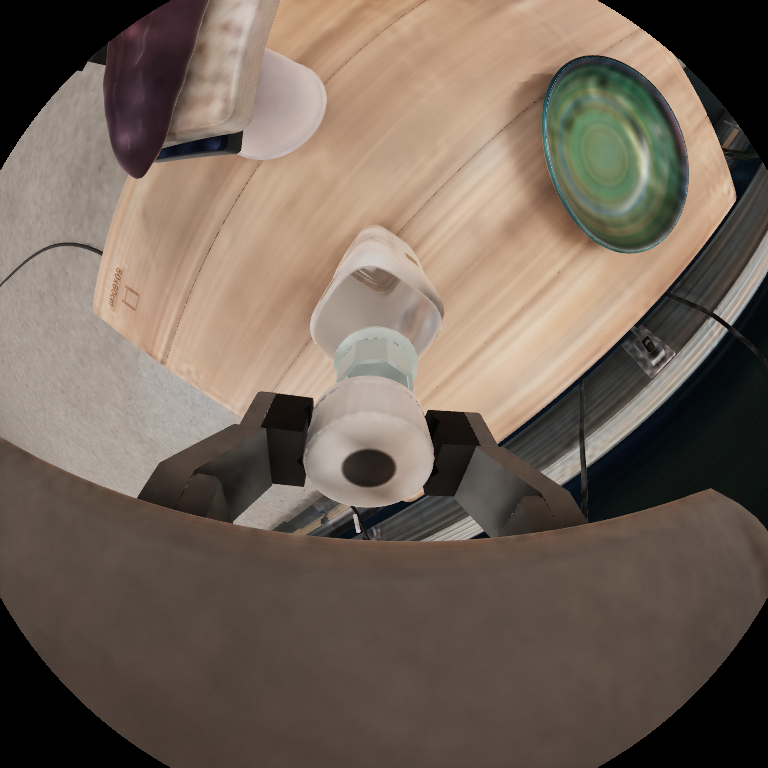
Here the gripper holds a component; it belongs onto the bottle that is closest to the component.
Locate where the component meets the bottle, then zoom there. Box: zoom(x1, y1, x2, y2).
zoom(290, 310, 490, 510)
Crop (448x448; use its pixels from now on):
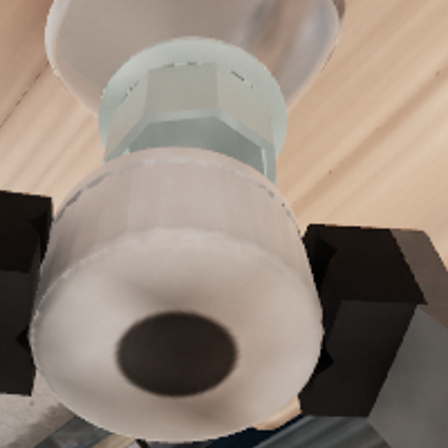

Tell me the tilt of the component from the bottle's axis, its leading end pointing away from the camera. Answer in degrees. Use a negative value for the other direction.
6

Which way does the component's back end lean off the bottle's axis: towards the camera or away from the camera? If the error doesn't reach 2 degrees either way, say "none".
towards

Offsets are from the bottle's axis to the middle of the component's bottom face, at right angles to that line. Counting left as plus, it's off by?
2.1 mm

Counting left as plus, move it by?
-2.1 mm

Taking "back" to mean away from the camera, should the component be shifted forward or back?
back

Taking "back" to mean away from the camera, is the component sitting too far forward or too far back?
too far forward

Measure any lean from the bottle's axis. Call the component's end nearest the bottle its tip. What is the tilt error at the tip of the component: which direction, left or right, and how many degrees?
Left, 2°

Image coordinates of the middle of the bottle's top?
(191, 184)

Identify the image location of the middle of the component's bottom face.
(174, 257)

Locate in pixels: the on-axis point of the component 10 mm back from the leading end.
(175, 310)

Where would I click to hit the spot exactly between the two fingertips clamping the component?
(175, 249)

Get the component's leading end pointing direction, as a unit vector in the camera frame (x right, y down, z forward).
[-0.05, -0.49, 0.87]

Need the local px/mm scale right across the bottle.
6.9

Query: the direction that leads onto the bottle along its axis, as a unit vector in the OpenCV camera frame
[-0.02, -0.57, 0.82]

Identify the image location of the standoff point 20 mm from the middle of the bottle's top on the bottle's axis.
(191, 282)

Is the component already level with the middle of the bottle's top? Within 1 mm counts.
no

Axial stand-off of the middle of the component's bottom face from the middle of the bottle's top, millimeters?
16.3 mm

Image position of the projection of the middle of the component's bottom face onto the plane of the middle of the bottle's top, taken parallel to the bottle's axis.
(177, 180)

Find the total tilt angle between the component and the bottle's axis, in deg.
6
